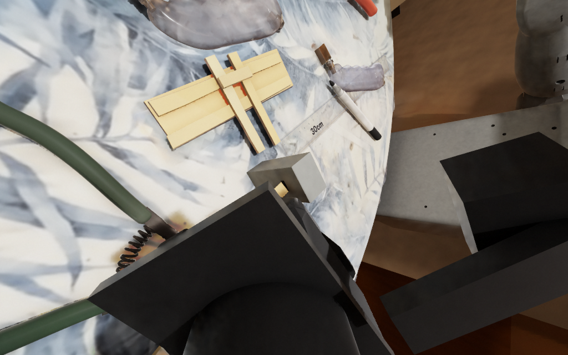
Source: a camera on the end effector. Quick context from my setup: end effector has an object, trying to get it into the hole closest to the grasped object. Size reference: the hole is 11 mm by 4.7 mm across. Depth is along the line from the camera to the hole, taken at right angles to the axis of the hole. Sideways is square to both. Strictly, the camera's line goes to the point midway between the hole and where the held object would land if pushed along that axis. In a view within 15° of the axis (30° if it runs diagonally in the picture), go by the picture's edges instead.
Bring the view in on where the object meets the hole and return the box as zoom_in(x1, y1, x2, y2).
zoom_in(220, 160, 320, 260)
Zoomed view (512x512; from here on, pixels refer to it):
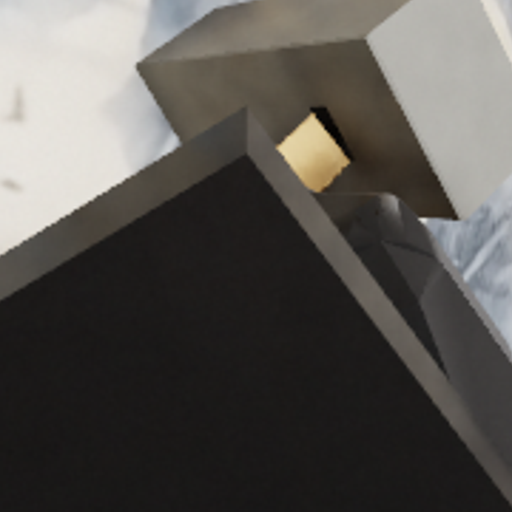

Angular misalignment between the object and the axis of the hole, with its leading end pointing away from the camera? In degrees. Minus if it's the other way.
-8

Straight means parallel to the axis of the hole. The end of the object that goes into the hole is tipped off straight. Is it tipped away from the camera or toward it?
toward

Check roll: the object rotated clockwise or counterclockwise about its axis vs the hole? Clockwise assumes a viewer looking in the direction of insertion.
counterclockwise

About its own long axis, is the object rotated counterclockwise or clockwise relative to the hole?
counterclockwise

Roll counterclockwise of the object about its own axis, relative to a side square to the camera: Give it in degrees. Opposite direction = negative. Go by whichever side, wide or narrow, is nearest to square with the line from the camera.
-4
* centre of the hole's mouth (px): (332, 134)
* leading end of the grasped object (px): (331, 138)
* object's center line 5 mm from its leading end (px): (310, 158)
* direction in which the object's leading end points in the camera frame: [0.67, -0.63, 0.40]
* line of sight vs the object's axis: 68°
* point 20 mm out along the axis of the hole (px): (247, 206)
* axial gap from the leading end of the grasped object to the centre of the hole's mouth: 0.1 cm
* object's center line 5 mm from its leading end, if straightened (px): (310, 155)
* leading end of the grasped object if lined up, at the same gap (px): (329, 136)
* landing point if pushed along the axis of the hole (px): (334, 135)
